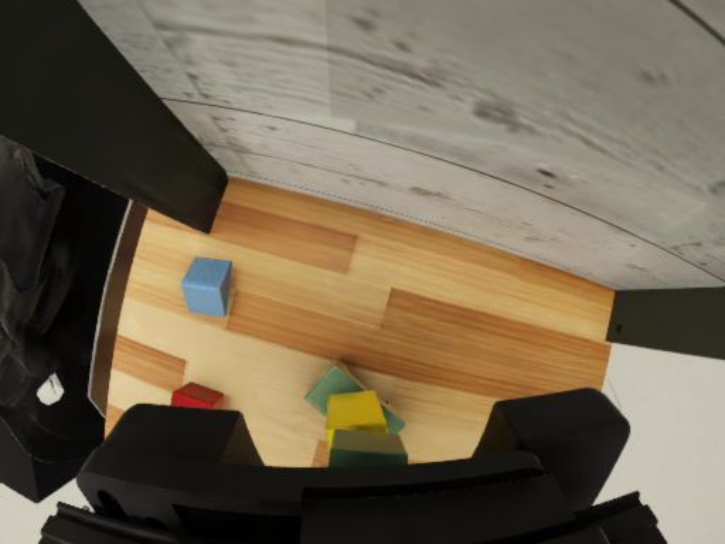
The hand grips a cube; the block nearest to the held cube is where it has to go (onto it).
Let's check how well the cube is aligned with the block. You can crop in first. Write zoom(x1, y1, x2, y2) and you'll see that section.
zoom(290, 370, 440, 520)
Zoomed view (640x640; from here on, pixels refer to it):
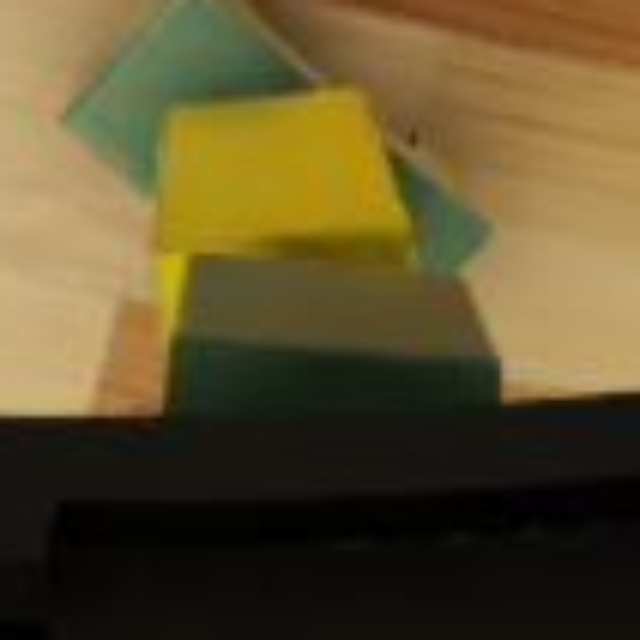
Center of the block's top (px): (292, 356)
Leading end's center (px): (312, 388)
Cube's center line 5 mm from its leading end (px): (314, 405)
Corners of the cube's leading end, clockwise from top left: (185, 246), (467, 270), (434, 518), (160, 496)
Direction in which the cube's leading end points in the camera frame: [-0.03, 0.14, 0.99]
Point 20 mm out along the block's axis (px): (301, 436)
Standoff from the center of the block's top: 8.8 mm
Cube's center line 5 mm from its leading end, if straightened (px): (315, 408)
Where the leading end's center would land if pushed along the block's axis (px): (307, 355)

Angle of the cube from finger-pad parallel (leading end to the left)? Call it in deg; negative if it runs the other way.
0.1

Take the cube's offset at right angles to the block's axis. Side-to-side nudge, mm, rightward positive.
-1.7 mm

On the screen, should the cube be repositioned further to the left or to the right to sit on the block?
It should be repositioned further to the left.

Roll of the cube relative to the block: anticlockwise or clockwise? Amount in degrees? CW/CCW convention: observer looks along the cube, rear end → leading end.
12.0 degrees clockwise

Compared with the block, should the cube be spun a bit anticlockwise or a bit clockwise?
anticlockwise

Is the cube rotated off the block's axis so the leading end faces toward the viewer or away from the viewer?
Away

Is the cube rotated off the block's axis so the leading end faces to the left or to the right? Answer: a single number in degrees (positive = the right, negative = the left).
0.9
